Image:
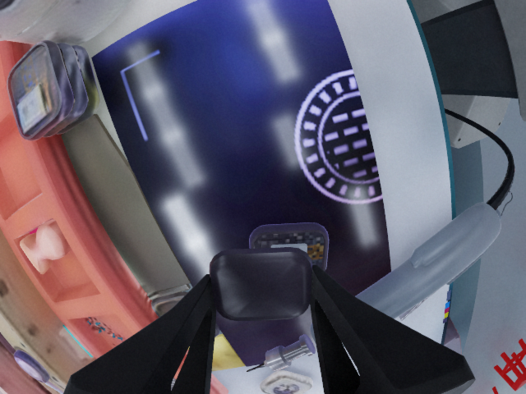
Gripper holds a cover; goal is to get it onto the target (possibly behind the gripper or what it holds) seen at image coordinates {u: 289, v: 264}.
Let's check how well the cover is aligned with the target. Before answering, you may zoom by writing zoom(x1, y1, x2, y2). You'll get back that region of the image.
zoom(160, 150, 360, 350)
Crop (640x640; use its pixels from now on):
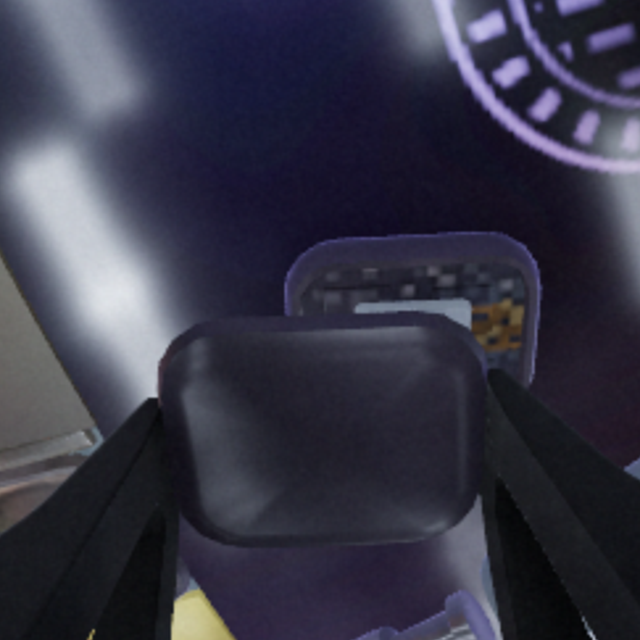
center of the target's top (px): [413, 367]
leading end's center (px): [324, 434]
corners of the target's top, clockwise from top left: [354, 310], [474, 305], [466, 418], [355, 423]
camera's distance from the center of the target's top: 14.8 cm
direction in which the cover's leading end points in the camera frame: [-0.02, -0.23, 0.97]
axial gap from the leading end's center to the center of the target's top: 33.6 mm
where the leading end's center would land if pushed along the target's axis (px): [321, 307]
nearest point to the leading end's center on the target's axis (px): [437, 497]
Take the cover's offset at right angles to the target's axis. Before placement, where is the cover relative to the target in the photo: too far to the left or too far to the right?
It's too far to the left.
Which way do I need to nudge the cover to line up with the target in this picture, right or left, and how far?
Right, 14.4 mm
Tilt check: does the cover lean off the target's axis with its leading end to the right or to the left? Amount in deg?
left, 1°
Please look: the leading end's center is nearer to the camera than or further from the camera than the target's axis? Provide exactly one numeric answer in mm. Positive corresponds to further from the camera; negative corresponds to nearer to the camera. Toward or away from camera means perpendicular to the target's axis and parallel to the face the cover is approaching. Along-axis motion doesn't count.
-14.3
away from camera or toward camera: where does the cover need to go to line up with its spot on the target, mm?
away from camera, 14.3 mm
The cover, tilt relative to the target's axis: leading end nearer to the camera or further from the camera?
further
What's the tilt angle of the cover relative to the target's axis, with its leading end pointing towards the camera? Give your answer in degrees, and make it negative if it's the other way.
-6
